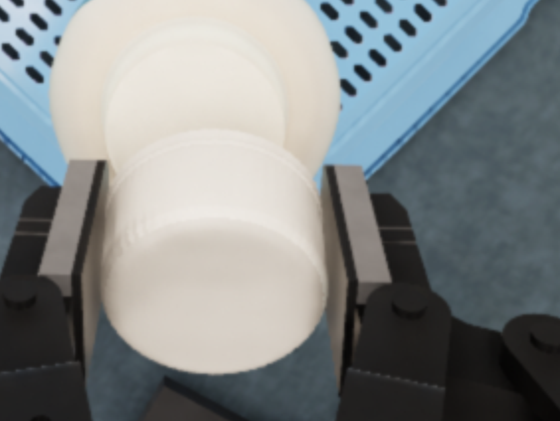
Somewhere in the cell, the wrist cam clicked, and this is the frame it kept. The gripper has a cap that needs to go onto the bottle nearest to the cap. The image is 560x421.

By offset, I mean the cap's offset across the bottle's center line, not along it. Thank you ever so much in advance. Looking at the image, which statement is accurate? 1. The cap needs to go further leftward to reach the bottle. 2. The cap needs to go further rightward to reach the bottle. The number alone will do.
1
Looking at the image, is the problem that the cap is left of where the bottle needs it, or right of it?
It's right of it.
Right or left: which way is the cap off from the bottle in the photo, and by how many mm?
Right, 2.9 mm
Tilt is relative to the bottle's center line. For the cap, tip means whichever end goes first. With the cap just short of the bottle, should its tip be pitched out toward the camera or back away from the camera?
Back away from the camera
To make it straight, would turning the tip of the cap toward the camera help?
No
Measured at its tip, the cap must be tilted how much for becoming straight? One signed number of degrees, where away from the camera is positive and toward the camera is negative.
+24°
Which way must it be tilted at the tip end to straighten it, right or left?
left
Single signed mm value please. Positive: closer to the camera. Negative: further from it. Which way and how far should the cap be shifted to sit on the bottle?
13.3
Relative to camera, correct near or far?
Near
